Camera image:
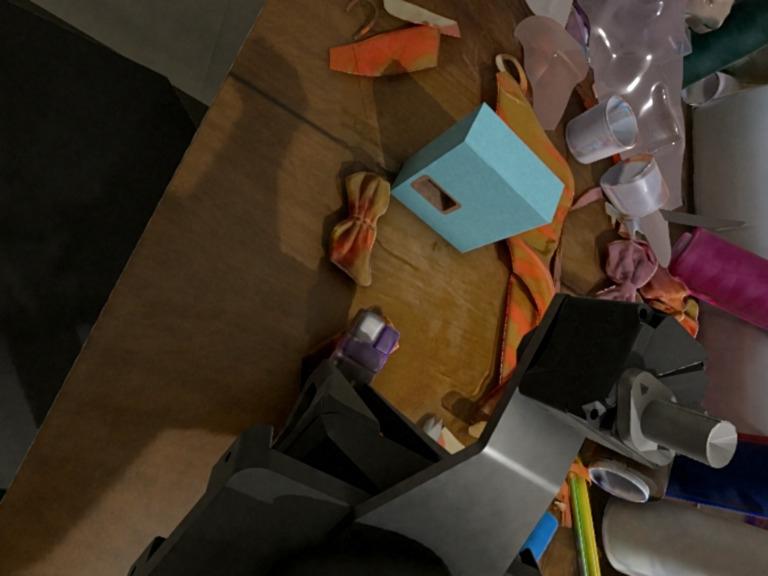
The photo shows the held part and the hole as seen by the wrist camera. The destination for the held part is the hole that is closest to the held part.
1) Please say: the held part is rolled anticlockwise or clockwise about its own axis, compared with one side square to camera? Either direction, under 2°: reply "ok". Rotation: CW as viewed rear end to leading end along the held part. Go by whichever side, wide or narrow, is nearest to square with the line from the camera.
clockwise
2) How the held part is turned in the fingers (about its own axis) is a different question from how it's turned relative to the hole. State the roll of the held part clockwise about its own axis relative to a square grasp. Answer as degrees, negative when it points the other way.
-3
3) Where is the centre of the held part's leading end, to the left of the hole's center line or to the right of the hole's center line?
right
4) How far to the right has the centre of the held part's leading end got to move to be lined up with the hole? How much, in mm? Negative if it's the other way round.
-3.8
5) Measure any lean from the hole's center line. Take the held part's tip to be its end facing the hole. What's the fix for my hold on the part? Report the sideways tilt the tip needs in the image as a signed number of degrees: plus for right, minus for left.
-5°
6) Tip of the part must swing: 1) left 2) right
1
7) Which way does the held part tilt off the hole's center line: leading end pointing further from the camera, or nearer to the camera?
nearer
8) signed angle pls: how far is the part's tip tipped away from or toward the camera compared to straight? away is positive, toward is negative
-16°
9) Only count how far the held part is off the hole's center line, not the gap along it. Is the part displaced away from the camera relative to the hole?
No
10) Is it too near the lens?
Yes
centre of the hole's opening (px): (435, 195)
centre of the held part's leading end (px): (381, 318)
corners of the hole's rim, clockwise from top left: (413, 186), (427, 177), (458, 204), (442, 212)
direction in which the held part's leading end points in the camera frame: [0.52, -0.84, 0.12]
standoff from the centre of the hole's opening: 82.8 mm
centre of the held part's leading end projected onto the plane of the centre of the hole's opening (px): (445, 192)
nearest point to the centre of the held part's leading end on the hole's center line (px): (372, 319)
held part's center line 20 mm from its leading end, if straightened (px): (362, 355)
